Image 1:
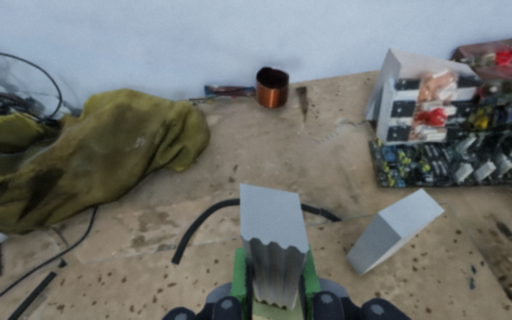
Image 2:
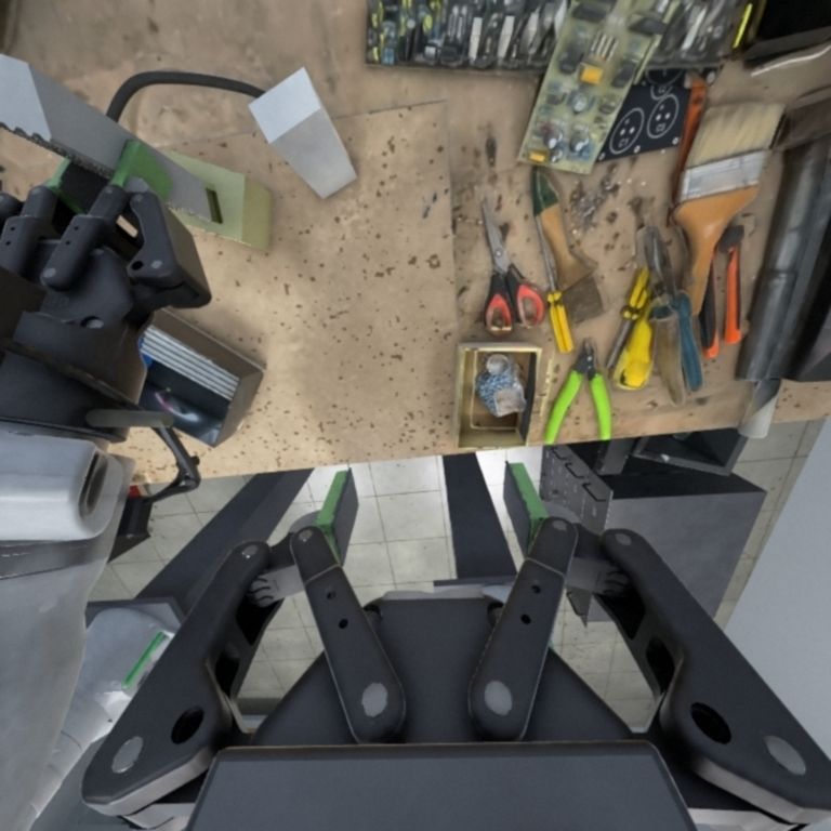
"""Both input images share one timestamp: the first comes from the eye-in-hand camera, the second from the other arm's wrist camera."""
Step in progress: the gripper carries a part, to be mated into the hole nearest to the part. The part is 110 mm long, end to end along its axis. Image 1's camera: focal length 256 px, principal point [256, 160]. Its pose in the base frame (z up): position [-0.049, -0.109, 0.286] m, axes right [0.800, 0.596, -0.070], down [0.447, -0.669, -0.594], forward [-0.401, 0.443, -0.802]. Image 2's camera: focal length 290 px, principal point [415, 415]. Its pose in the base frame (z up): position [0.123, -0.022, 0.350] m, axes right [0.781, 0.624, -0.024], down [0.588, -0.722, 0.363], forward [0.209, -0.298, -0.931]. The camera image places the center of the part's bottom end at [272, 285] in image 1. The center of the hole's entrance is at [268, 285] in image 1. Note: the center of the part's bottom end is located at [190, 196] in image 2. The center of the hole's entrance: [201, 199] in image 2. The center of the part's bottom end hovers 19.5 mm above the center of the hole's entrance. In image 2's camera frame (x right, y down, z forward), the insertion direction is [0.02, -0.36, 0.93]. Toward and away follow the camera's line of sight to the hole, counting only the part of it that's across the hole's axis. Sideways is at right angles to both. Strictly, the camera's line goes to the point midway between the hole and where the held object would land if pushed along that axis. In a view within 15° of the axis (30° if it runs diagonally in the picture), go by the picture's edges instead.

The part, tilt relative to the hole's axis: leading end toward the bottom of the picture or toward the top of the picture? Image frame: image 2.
Down
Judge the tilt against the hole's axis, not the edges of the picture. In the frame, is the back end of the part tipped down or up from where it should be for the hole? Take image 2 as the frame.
up
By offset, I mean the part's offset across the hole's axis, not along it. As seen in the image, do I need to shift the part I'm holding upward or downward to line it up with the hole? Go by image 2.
upward
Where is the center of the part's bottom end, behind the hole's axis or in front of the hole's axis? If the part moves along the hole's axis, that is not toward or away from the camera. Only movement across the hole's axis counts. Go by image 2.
In front
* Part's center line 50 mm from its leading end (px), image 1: [272, 262]
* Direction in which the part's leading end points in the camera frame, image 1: [0.06, 0.65, 0.76]
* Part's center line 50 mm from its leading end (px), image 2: [132, 164]
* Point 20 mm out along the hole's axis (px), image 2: [184, 191]
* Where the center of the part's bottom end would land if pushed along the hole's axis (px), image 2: [206, 204]
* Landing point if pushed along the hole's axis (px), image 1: [273, 289]
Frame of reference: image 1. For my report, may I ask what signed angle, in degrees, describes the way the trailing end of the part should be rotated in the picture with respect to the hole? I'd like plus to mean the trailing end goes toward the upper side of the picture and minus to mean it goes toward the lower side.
-4°
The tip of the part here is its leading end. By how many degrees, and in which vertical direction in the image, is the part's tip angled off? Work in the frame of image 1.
4° down
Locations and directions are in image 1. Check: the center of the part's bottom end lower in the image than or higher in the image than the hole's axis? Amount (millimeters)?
Lower, 3.3 mm
